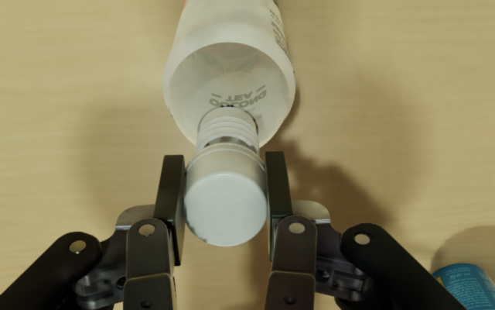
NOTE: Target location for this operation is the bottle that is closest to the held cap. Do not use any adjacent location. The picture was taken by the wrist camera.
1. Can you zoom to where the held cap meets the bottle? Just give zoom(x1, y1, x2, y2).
zoom(130, 90, 310, 270)
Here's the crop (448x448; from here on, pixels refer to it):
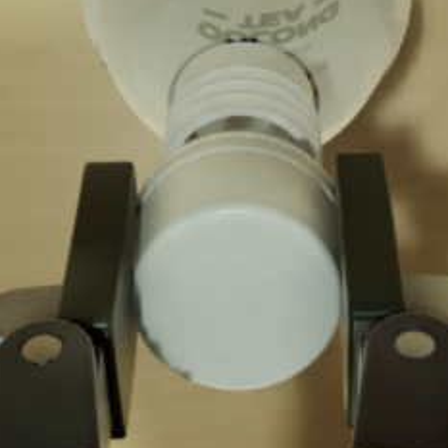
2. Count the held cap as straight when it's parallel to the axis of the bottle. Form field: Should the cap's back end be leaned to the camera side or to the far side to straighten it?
The back end should be leaned 11.4° to the far side.
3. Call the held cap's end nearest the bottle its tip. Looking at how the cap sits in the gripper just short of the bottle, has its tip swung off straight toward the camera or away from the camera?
Its tip has swung 11.4° away from the camera.
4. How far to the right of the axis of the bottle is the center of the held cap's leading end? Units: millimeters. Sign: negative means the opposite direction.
0
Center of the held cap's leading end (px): [239, 228]
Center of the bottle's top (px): [241, 171]
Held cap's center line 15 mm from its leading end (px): [237, 274]
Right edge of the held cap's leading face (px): [345, 231]
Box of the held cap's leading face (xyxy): [132, 129, 345, 321]
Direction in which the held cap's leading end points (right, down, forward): [-0.02, -0.39, 0.92]
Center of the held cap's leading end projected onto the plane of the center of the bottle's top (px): [241, 172]
